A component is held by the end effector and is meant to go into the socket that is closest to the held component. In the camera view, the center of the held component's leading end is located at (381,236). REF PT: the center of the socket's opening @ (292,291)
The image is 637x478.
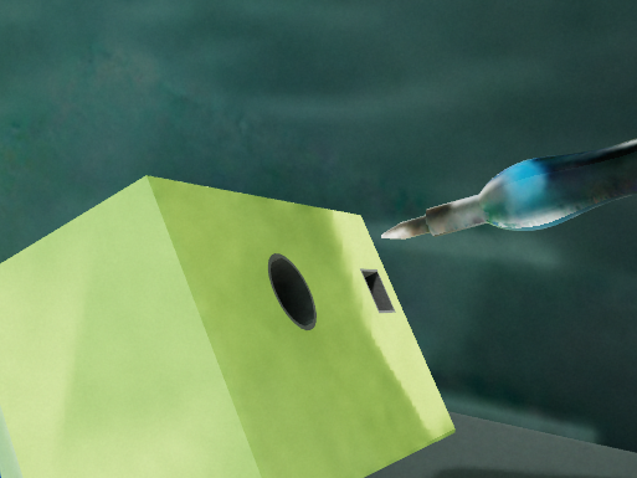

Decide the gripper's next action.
Swing the component's tail end 12° up in the image, pivoting on its leading end. Move the component 1.8 mm down in the image and 1.1 mm away from the camera. Then push it straight in.
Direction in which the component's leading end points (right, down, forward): [-0.89, 0.26, 0.38]
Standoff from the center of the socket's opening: 25.2 mm
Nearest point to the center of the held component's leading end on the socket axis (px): (386,243)
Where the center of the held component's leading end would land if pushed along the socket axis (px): (287,285)
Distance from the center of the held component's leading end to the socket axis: 2.1 mm
